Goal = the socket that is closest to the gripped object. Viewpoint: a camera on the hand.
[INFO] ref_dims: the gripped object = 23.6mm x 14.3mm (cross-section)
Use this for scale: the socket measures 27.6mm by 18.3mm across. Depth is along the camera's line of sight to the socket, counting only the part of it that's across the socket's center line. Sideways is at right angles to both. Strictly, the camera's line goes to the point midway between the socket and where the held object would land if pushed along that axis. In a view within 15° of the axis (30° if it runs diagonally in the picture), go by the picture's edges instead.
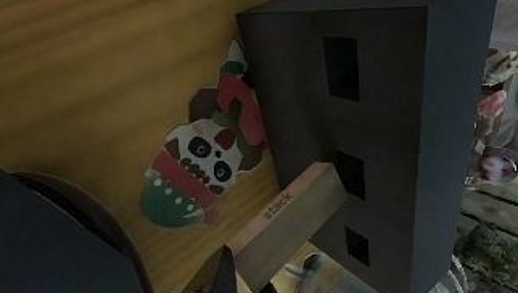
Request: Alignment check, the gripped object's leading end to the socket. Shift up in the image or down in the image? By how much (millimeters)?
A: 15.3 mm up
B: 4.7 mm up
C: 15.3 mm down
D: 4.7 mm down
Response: D
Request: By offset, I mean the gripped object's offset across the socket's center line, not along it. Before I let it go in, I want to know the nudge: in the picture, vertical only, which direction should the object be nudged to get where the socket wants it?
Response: Down
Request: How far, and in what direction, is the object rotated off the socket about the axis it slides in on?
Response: 16.9 degrees counterclockwise
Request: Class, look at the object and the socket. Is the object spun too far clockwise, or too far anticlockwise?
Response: anticlockwise
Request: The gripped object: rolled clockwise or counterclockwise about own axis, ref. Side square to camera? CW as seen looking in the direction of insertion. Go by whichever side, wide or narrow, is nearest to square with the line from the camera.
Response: Clockwise
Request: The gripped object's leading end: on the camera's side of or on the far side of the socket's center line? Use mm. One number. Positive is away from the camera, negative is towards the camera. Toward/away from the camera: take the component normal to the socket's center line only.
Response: 6.8
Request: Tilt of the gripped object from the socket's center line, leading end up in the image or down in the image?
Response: Up
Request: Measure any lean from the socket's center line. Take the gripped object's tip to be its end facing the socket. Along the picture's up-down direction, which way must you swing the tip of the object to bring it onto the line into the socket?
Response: Downward
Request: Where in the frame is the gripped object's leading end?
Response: (331, 179)
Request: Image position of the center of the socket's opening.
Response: (350, 175)
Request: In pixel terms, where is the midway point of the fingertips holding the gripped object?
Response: (238, 269)
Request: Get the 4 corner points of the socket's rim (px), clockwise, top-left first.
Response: (335, 149), (363, 160), (365, 201), (340, 188)
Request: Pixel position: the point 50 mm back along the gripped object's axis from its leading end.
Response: (270, 239)
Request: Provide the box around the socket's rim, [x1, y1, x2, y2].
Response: [335, 149, 365, 201]
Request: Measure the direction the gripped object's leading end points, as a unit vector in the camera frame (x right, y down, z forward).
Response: [0.70, -0.59, 0.40]
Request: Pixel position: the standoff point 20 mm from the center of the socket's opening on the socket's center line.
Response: (325, 194)
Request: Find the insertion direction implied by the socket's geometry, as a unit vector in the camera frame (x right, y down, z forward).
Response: [0.78, -0.50, 0.36]
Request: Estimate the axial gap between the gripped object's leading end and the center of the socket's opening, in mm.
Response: 6.9 mm
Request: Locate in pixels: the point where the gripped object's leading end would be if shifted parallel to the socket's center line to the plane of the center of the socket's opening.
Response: (339, 173)
